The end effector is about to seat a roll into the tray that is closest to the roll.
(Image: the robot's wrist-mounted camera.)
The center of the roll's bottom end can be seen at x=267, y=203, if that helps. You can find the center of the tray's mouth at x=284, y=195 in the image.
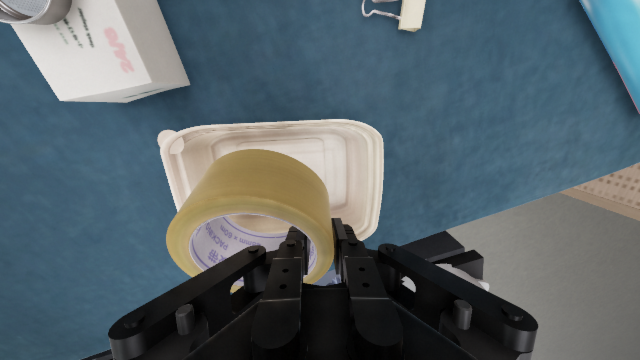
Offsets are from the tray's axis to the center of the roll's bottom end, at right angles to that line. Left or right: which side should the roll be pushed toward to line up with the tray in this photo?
right
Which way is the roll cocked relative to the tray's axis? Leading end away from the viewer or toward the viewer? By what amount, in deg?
Toward, 15 deg
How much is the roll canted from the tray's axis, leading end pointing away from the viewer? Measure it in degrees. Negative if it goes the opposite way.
-15
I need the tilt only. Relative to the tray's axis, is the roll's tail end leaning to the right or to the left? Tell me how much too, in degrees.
Left, 2 deg
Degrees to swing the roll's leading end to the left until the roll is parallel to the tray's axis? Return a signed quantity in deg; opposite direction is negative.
2
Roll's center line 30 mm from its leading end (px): x=259, y=232
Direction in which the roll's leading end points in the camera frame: [-0.03, -0.59, 0.81]
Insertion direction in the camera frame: [-0.12, -0.37, 0.92]
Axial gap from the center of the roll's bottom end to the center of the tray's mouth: 20.0 mm
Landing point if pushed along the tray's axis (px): x=269, y=192
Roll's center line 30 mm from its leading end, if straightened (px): x=262, y=223
